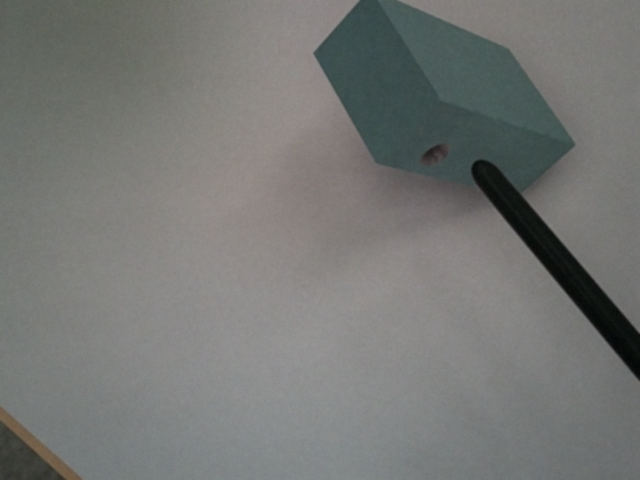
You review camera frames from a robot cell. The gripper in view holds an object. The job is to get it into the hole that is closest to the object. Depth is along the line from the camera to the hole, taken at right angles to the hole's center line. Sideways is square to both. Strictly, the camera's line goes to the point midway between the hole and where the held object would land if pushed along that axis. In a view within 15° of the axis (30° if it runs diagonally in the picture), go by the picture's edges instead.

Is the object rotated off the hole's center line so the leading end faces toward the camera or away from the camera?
Away
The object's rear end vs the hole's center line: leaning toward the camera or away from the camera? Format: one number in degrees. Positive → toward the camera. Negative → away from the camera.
2
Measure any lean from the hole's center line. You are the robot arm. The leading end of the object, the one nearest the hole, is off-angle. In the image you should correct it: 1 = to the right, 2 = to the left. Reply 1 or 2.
1
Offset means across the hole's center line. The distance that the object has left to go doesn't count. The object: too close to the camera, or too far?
Too close
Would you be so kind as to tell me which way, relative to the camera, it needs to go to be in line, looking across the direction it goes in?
Away from the camera
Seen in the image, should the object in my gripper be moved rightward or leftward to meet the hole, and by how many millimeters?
Leftward, 8 mm
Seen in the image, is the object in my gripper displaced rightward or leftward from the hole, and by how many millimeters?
Rightward, 8 mm
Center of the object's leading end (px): (475, 162)
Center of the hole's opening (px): (435, 154)
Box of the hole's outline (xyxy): [421, 144, 449, 165]
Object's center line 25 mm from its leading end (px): (530, 227)
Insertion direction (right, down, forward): [-0.40, -0.79, 0.47]
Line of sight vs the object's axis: 61°
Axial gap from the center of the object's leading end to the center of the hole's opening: 0.011 m
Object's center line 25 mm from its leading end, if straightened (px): (521, 235)
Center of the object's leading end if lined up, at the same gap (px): (453, 185)
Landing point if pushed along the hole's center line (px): (455, 131)
